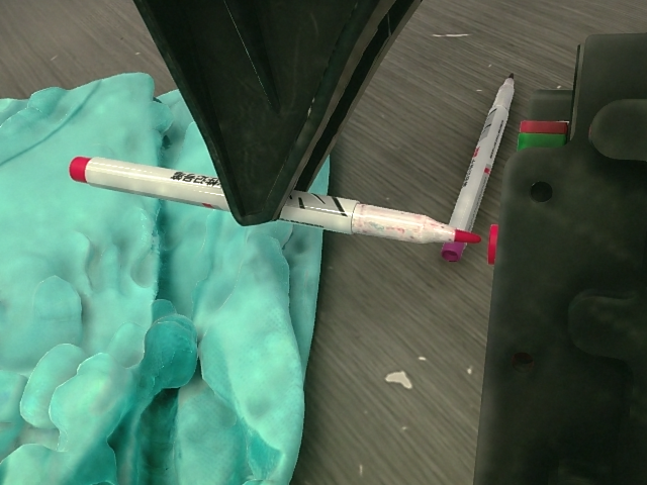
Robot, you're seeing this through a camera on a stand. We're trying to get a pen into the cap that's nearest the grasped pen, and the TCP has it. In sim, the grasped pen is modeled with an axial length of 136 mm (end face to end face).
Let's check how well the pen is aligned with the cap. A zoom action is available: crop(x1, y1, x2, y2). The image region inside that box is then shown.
crop(370, 160, 520, 310)
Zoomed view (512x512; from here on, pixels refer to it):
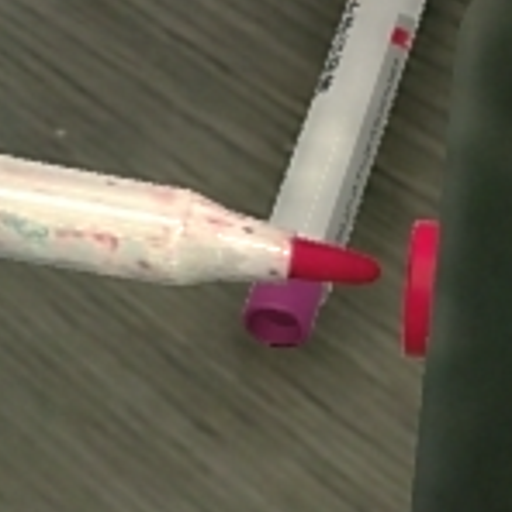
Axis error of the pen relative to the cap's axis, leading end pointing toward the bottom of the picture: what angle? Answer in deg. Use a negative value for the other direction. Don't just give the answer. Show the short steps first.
Leading end at [380, 273]
20 mm back along its center line: [136, 230]
If it were straight, that would be at [134, 252]
The difference has a component of 22.1 px toward the top of the picture
At about 11.87 px/mm, that's 22.1 / 11.87 = 1.9 mm
Its back end leans asin(1.9 / 20) = 5° that way, so its leading end points toward the bottom of the picture
=> +5
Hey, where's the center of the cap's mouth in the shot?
[409, 289]
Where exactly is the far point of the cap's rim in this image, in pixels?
[411, 289]
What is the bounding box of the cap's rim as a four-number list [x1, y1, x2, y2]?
[403, 231, 415, 346]
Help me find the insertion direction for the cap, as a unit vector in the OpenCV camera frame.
[0.94, 0.09, -0.32]
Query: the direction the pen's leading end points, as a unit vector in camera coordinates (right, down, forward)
[0.94, 0.18, -0.29]
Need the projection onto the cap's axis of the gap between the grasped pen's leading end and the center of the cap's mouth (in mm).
2.6
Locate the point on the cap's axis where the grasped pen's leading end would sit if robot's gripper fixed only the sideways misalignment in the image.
[375, 286]
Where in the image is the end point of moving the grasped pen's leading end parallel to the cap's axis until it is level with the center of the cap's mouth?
[413, 275]
